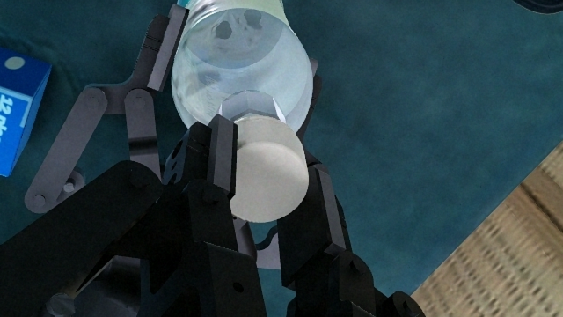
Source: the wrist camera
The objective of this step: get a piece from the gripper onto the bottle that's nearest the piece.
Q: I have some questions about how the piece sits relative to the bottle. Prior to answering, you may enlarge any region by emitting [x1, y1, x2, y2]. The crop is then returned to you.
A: [200, 60, 340, 200]
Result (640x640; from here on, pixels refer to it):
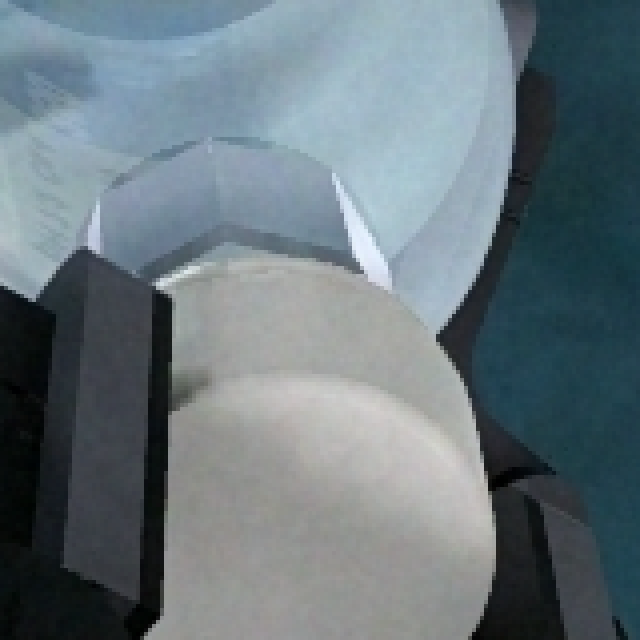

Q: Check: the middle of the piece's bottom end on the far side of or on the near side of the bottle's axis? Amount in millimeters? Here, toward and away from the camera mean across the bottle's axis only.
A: far side, 3.2 mm

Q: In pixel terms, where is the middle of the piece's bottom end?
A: (261, 434)

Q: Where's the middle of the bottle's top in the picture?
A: (243, 378)

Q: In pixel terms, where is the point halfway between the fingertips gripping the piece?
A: (266, 531)

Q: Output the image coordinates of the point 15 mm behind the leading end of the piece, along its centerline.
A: (277, 543)

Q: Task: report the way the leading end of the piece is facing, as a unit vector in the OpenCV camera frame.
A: [-0.11, -0.50, 0.86]

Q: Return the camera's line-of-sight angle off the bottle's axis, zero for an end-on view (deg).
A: 30°

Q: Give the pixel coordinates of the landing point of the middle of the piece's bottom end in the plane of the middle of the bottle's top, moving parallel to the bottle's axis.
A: (257, 414)

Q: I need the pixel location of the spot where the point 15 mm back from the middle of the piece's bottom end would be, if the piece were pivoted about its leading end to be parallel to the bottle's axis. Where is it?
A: (282, 544)
